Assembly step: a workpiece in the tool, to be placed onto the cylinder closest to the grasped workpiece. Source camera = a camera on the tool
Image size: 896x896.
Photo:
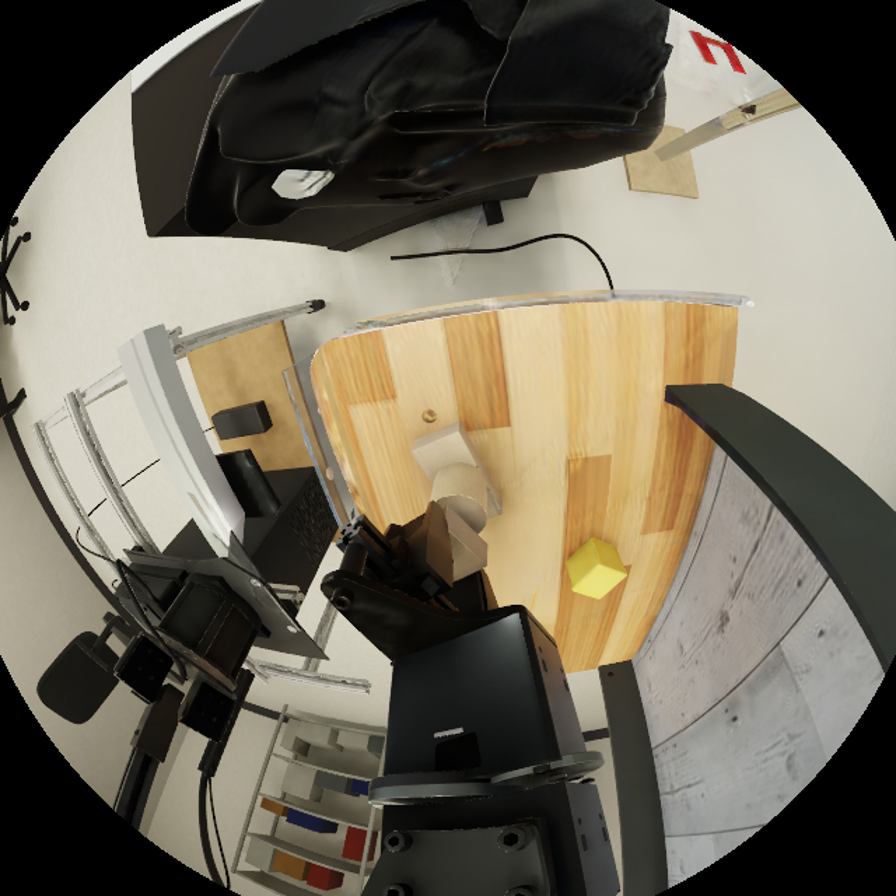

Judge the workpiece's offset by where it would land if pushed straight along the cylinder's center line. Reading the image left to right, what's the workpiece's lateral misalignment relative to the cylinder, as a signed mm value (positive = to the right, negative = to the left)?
-5.2 mm
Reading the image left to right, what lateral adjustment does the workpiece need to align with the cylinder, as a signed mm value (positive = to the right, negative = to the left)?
+5.2 mm
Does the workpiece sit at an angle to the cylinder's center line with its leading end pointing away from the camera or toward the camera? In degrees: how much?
0°
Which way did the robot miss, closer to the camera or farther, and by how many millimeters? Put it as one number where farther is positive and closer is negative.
+4.2 mm
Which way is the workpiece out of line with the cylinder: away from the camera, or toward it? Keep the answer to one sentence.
It is out of line away from the camera.
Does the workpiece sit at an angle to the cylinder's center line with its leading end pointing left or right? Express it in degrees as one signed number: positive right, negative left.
2
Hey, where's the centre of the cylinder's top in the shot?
(457, 519)
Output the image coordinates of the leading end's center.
(443, 539)
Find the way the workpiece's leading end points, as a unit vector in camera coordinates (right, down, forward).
[0.11, -0.47, 0.88]
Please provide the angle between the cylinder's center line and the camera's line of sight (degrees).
40°
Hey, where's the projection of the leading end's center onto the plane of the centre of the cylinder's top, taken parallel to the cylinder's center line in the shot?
(445, 524)
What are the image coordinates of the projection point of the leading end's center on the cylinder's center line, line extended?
(455, 534)
